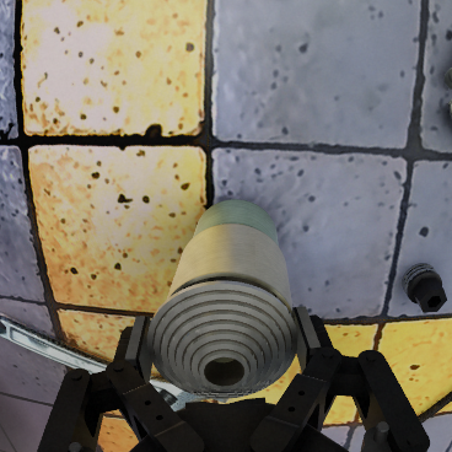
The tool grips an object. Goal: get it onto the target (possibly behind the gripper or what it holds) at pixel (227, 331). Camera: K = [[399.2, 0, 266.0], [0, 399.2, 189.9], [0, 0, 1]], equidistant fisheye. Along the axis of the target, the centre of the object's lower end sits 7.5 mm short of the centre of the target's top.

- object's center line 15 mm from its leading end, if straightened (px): (220, 364)
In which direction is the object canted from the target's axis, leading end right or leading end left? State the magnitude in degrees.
5° left
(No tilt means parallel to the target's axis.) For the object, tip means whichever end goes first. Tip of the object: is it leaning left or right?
Left.
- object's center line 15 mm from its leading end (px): (223, 363)
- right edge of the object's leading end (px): (296, 345)
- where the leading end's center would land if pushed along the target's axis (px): (223, 334)
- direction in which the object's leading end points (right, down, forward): [-0.12, -0.30, 0.95]
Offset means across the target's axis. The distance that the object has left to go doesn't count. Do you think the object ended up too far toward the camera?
No
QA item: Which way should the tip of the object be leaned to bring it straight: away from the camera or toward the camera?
The tip should be leaned 2° toward the camera.
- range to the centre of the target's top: 20.9 cm
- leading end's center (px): (222, 343)
